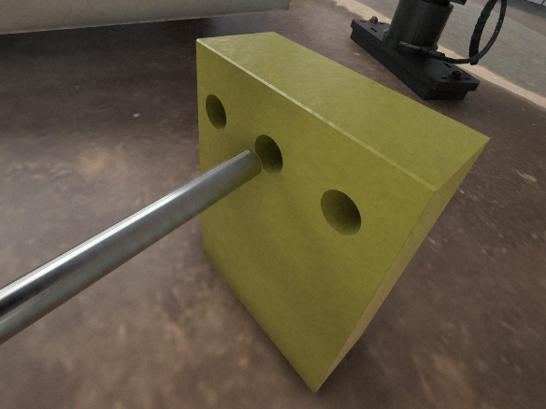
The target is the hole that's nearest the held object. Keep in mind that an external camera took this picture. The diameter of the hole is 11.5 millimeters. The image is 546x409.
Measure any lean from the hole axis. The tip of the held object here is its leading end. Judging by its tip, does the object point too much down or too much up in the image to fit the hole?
up
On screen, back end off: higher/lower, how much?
Lower, 7.1°
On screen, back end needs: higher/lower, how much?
Higher, 7.1°
